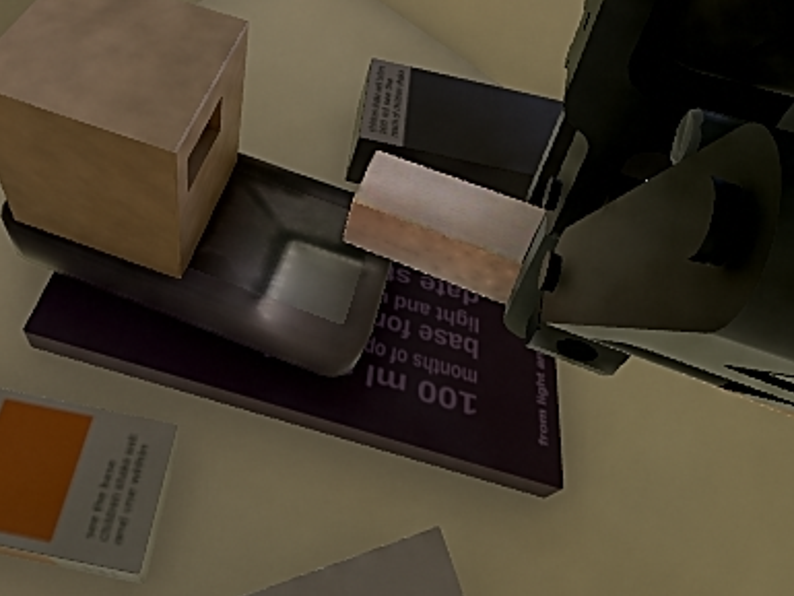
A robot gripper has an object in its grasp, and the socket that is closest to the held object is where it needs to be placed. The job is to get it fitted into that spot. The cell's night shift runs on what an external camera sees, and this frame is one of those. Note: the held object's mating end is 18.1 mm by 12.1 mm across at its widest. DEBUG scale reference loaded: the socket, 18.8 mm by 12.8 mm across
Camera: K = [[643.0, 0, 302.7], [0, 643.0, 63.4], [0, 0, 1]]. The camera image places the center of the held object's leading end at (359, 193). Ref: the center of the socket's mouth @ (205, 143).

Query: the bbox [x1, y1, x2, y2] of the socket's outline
[187, 95, 222, 193]
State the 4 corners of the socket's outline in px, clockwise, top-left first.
(222, 95), (220, 129), (187, 193), (187, 159)
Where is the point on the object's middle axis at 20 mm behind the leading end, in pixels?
(450, 228)
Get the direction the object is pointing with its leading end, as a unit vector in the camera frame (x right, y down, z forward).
[-0.92, -0.31, 0.23]
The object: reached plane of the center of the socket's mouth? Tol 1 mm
No
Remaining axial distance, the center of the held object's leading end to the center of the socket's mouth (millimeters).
35.6 mm
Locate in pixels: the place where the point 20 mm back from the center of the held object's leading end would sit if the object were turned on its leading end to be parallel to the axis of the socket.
(450, 224)
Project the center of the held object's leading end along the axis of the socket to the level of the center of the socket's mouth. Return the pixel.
(205, 142)
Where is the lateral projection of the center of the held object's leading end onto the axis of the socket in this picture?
(359, 195)
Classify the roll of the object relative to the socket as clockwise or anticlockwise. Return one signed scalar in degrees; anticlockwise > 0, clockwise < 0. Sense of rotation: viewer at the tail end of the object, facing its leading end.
-12
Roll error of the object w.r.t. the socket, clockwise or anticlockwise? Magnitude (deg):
12 deg clockwise
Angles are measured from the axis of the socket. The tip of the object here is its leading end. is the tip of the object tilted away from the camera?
yes
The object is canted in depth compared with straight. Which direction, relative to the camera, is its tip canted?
Away from the camera
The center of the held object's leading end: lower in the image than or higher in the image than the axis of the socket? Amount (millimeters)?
0.3 mm higher
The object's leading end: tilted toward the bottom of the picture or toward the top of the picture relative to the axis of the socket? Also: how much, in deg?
2 deg up
